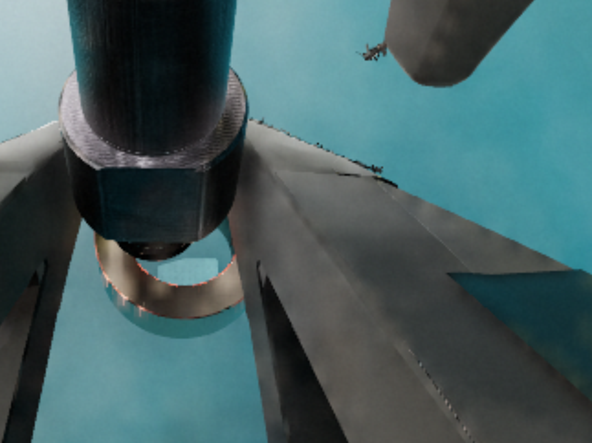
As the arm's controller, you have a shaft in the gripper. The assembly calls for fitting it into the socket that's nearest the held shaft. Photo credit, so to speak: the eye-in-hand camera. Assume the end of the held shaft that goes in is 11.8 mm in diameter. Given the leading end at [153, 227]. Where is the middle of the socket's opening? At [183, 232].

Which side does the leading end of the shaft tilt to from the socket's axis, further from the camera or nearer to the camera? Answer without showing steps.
nearer

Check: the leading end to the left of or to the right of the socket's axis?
left

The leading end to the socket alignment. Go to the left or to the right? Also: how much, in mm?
right, 4.2 mm

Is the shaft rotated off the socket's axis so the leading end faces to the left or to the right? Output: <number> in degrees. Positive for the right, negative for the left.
1

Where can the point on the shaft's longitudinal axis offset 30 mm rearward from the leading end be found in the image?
[150, 78]

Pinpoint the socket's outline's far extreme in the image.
[185, 183]

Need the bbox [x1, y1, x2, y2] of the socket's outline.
[128, 183, 238, 285]

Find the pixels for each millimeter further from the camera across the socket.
6.6

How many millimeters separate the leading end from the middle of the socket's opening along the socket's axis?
2.0 mm

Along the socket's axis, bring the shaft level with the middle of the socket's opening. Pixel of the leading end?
[153, 233]
